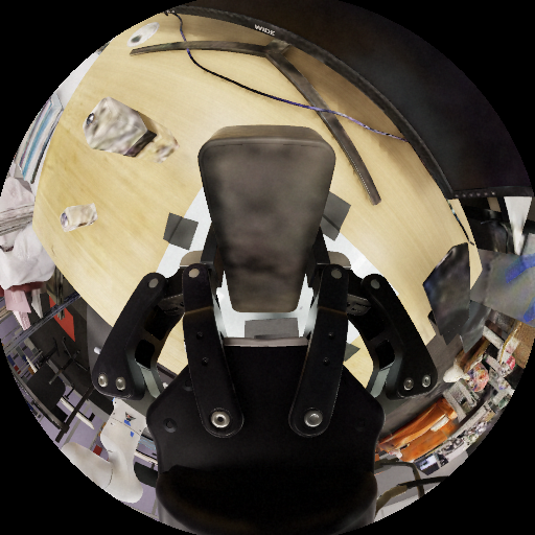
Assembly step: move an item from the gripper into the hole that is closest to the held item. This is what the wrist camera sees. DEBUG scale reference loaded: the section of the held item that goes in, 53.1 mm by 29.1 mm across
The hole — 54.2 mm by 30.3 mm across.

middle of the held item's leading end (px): [264, 298]
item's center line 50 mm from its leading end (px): [264, 258]
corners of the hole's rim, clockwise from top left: [254, 335], [290, 333], [292, 352], [254, 354]
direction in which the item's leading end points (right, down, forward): [-0.02, 0.64, 0.77]
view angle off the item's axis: 30 degrees
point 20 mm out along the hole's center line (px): [271, 339]
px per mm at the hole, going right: 0.7
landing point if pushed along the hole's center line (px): [272, 344]
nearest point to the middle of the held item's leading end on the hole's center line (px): [265, 297]
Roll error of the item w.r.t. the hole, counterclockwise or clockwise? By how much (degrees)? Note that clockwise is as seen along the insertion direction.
clockwise, 1 degree
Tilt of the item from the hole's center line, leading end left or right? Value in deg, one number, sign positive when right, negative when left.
-5
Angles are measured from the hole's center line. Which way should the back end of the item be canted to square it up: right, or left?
It should be canted left.
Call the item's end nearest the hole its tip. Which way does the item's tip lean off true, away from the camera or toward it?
Away
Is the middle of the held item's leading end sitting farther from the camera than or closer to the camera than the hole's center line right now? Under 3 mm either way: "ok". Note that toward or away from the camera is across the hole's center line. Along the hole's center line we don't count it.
ok
